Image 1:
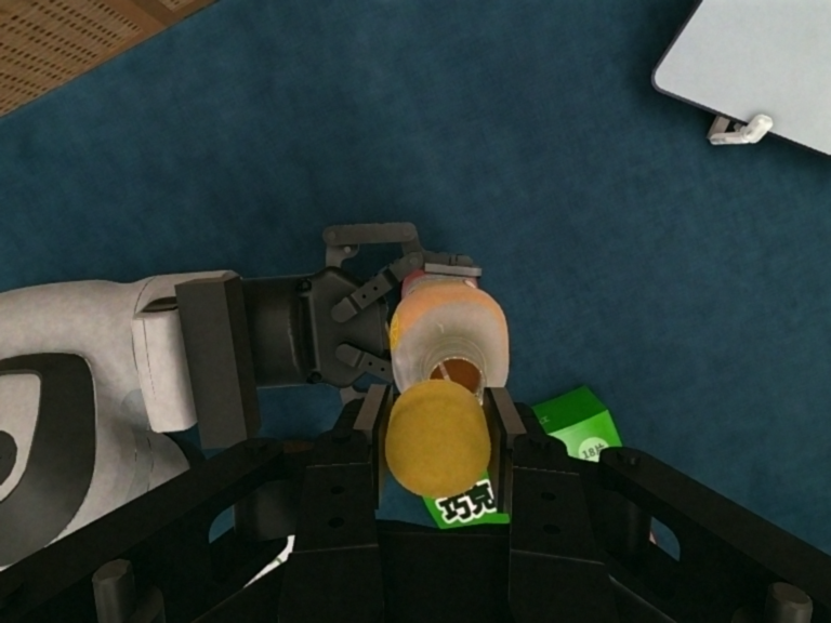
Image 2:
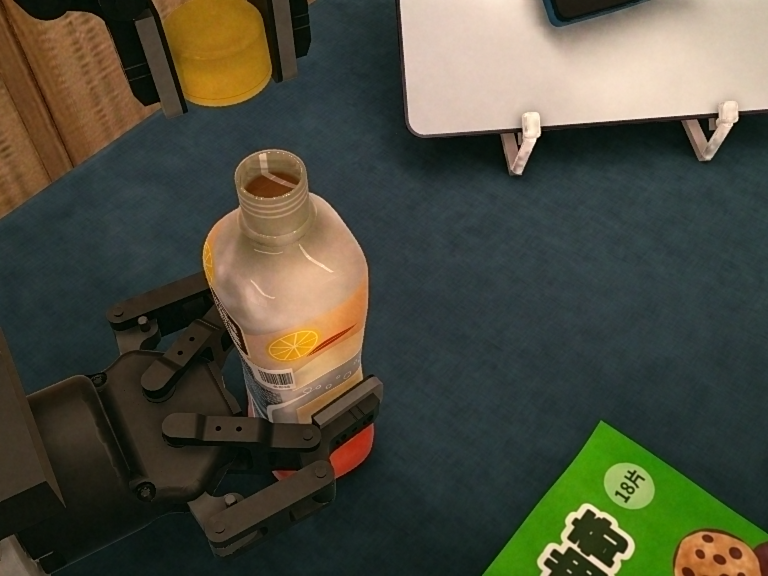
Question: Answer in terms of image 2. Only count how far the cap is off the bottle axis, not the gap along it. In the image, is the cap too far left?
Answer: Yes

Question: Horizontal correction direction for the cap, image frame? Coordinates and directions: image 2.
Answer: right

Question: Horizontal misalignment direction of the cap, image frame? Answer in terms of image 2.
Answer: left

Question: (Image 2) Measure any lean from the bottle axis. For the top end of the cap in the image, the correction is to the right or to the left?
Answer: right

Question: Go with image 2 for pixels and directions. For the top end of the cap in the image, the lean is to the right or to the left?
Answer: left

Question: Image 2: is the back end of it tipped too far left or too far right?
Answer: left
